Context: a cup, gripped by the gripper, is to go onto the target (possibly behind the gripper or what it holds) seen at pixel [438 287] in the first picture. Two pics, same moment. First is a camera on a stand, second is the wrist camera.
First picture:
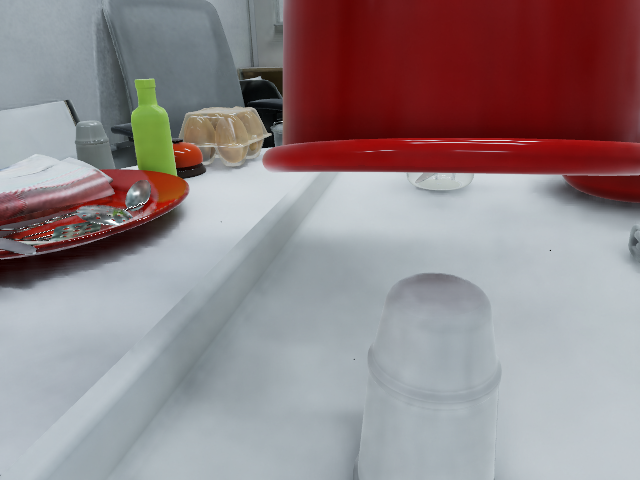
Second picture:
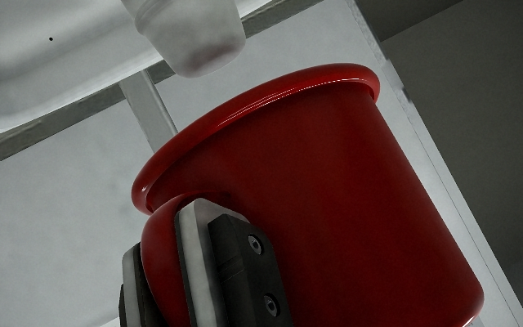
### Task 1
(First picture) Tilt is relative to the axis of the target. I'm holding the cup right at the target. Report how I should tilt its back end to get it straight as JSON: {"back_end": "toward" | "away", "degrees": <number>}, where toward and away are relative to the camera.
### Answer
{"back_end": "toward", "degrees": 13}
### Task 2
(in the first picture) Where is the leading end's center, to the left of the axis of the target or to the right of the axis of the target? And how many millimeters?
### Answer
left, 0.5 mm
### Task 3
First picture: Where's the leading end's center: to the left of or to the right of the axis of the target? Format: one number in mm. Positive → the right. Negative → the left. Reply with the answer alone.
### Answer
-0.5
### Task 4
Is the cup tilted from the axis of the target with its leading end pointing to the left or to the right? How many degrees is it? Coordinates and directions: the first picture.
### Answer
right, 1°
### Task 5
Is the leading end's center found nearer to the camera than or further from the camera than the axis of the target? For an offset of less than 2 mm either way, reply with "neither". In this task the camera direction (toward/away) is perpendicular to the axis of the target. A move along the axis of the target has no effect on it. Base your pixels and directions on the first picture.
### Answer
further
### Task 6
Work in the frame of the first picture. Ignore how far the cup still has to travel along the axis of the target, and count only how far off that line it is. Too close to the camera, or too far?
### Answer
Too far.
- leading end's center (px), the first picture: (443, 173)
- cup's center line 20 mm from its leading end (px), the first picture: (447, 92)
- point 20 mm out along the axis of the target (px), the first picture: (442, 217)
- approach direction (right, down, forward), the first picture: [0.03, 0.93, 0.36]
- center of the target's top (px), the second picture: (215, 64)
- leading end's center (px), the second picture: (254, 141)
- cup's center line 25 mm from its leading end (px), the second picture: (288, 204)
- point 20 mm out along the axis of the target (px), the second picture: (241, 114)
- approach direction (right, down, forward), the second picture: [-0.46, -0.89, 0.05]
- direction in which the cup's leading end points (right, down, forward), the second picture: [-0.44, -0.85, 0.27]
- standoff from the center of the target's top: 30.7 mm
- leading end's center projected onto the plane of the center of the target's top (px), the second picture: (214, 62)
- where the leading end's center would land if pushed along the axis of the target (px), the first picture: (436, 282)
